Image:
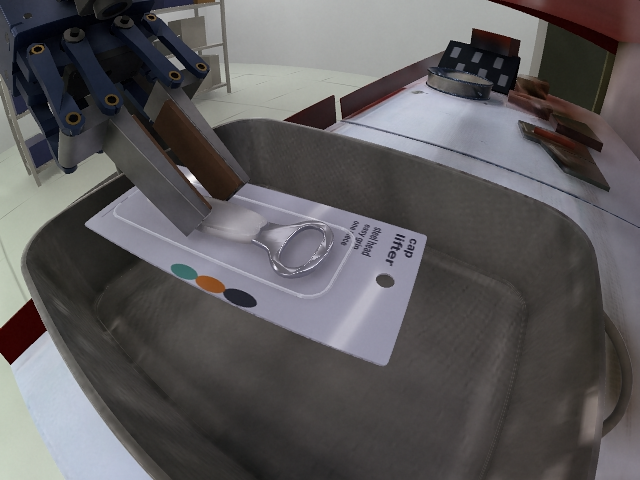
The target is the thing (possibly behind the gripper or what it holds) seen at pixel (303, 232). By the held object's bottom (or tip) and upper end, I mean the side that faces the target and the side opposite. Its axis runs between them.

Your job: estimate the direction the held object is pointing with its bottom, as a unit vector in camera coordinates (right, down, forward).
[-0.04, 0.75, 0.66]
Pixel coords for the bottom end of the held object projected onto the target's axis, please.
(303, 216)
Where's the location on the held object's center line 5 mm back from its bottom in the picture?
(233, 221)
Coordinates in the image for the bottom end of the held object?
(234, 229)
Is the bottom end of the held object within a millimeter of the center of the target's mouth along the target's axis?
No
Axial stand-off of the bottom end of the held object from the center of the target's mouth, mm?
9.3 mm
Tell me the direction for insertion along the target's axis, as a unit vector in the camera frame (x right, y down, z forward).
[-0.01, 0.76, 0.65]
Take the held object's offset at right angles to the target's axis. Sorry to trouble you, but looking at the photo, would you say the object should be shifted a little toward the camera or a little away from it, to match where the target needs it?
away
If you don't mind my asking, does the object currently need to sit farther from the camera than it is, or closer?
farther
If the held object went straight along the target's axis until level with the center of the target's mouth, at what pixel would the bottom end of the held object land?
(237, 245)
